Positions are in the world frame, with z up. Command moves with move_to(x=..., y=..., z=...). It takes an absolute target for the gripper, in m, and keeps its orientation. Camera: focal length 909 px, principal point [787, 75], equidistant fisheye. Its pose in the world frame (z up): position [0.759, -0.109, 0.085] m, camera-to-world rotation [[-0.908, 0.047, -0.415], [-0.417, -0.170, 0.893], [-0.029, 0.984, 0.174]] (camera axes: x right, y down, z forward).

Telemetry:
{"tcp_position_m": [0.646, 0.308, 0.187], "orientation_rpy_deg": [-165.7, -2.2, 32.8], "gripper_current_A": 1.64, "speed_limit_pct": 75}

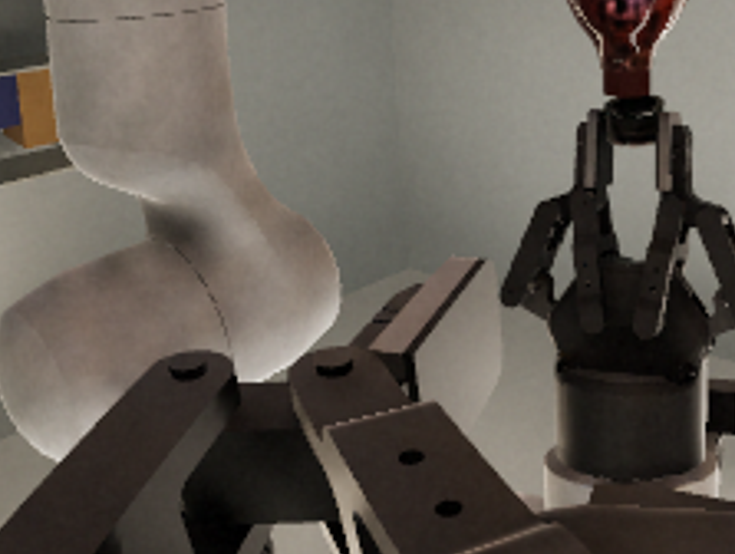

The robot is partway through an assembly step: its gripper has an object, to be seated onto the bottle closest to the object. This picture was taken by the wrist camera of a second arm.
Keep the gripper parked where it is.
move_to(x=0.646, y=0.308, z=0.187)
